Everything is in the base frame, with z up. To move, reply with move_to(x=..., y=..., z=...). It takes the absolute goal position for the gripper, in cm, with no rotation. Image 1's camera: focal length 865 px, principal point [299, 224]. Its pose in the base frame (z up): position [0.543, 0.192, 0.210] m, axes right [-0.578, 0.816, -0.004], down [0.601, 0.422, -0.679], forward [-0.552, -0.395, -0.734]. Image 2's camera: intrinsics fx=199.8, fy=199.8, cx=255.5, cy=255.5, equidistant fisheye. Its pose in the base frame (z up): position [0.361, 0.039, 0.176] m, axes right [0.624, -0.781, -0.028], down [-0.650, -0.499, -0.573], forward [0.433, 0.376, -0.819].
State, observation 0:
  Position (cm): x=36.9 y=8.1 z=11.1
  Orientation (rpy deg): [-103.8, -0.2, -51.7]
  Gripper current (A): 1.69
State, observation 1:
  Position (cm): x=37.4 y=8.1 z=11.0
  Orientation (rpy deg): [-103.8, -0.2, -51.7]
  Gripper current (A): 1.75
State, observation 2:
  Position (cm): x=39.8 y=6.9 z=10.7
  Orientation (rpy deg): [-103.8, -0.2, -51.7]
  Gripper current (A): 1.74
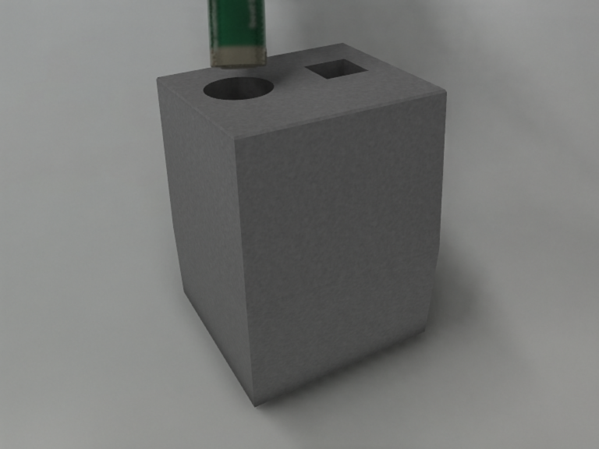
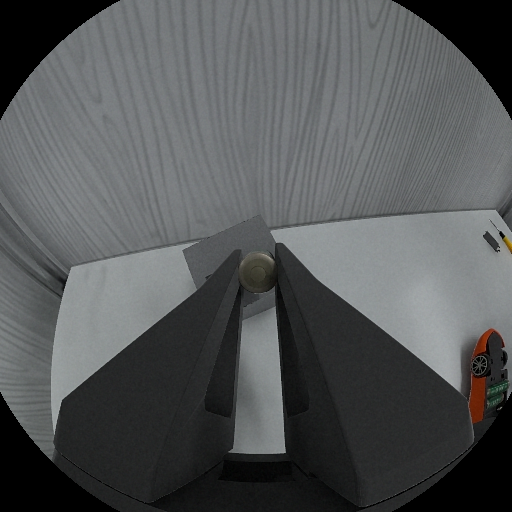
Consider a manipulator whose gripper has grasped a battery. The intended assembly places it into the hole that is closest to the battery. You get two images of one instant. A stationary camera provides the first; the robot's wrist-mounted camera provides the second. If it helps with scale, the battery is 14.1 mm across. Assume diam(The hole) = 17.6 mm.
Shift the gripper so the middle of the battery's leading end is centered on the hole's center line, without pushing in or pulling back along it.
move_to(x=39.8, y=6.9, z=10.7)
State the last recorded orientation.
[-103.8, -0.2, -51.7]
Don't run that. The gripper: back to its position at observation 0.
move_to(x=36.9, y=8.1, z=11.1)
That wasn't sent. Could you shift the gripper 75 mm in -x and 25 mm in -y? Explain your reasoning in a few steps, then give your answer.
Now at x=39.8 y=6.9 z=10.7
Move by x=-7.5 y=-2.5 z=0.0
x: 39.8 - 7.5 = 32.3
y: 6.9 - 2.5 = 4.4
z: 10.7 + 0.0 = 10.7
Answer: move_to(x=32.3, y=4.4, z=10.7)
